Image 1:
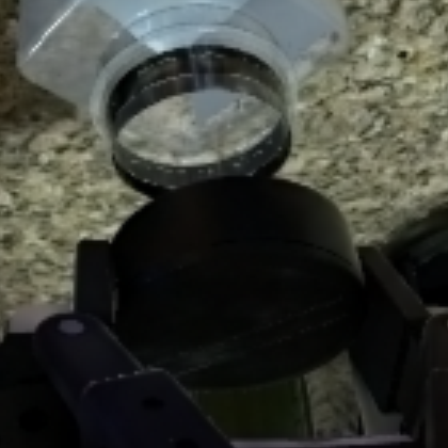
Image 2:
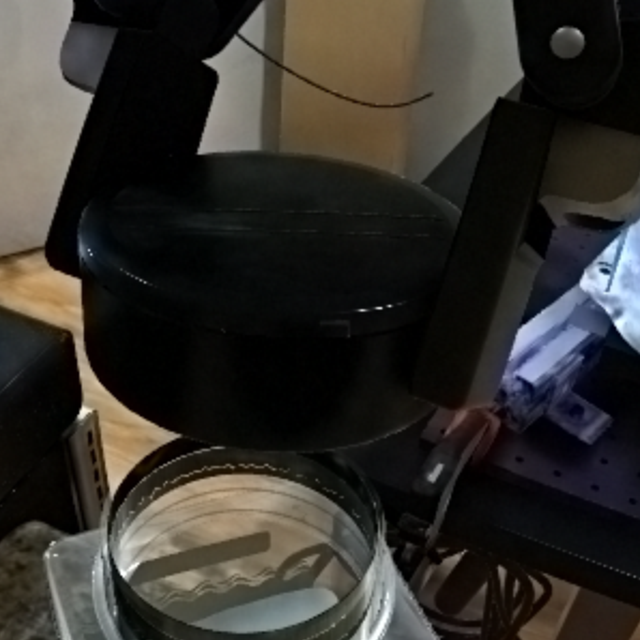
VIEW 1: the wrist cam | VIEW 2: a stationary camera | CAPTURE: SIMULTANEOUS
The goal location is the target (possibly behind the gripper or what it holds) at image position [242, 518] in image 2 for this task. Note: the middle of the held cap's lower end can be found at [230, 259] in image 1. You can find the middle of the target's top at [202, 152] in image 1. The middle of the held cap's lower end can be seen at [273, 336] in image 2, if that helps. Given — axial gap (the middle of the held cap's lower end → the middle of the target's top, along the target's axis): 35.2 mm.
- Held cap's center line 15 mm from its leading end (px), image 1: [237, 316]
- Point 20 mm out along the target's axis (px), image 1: [212, 218]
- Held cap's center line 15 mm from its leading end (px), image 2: [279, 243]
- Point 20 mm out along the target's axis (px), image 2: [241, 434]
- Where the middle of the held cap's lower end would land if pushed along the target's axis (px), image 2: [269, 497]
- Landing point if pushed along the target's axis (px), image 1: [211, 135]
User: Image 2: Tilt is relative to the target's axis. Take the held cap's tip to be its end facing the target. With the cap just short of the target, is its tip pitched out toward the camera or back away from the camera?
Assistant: Out toward the camera
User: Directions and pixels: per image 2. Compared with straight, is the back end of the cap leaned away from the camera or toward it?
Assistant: Away from the camera
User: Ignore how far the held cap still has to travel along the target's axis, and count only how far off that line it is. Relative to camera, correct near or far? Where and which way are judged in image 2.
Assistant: Near
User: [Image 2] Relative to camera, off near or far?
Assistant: Far
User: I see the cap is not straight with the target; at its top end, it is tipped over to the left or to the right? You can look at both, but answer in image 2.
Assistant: It is tipped to the right.
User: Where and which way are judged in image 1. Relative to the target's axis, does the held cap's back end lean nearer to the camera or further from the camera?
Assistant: Nearer
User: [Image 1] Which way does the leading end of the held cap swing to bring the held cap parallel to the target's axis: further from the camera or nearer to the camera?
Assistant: Nearer
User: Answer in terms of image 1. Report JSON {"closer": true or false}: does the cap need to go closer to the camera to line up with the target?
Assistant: {"closer": false}
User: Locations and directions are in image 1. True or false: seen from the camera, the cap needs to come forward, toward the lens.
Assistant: False
